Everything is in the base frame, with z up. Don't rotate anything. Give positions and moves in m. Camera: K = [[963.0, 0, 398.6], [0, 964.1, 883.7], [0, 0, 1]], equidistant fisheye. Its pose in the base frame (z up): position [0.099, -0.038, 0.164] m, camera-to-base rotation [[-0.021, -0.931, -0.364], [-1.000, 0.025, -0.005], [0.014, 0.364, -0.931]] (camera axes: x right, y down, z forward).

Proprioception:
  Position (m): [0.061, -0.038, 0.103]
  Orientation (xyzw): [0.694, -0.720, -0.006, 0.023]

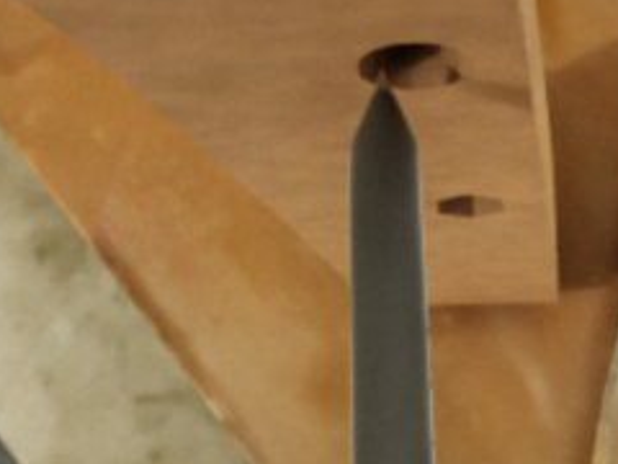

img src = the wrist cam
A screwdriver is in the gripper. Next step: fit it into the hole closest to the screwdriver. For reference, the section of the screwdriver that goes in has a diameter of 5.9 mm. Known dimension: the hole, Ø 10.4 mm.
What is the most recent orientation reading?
[0.694, -0.720, -0.006, 0.023]
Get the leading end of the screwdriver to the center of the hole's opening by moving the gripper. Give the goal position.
[0.061, -0.041, 0.103]
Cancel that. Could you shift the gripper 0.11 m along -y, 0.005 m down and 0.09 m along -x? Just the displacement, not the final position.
[-0.090, -0.110, -0.005]
